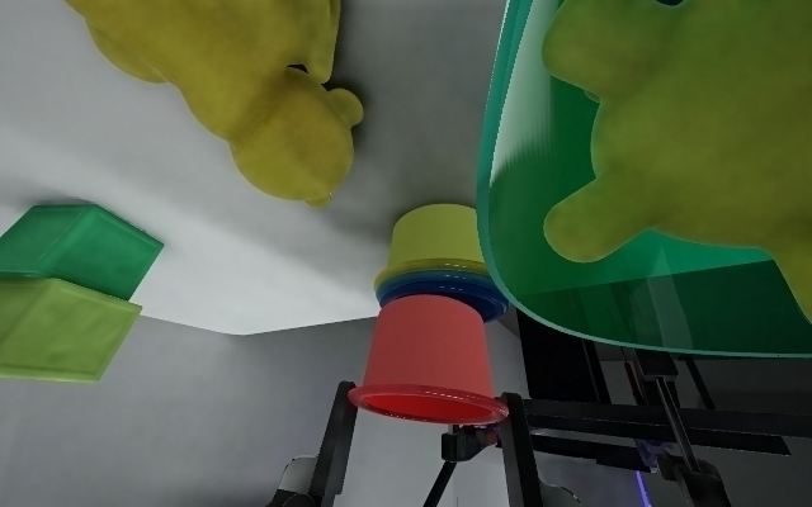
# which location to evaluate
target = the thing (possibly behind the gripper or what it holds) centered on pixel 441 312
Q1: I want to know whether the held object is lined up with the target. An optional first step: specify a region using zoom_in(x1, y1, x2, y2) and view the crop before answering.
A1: zoom_in(310, 220, 560, 470)
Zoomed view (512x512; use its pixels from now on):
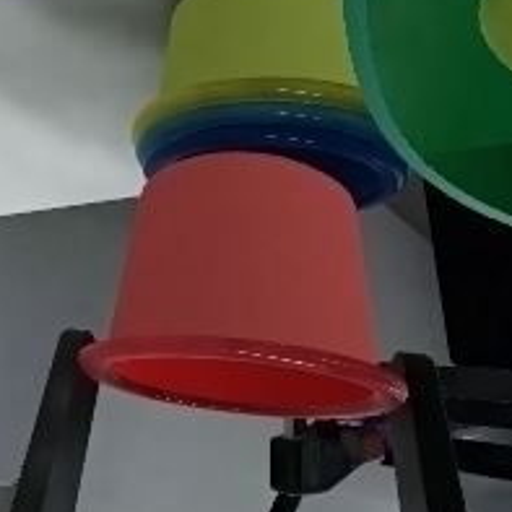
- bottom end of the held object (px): [246, 201]
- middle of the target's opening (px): [270, 188]
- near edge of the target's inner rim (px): [273, 147]
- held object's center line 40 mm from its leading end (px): [238, 372]
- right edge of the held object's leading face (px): [349, 207]
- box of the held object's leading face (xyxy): [146, 148, 350, 242]
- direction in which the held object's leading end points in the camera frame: [0.10, -0.76, 0.64]
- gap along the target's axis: 6.7 mm
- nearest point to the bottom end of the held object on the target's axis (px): [270, 211]
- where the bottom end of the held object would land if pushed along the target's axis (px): [246, 177]

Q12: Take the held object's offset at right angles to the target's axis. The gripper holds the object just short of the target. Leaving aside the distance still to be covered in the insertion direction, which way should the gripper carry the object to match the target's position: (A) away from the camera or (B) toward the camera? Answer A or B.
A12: A

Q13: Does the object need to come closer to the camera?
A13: No.

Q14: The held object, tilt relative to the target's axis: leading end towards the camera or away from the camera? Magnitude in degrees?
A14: away, 10°
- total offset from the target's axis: 10.8 mm
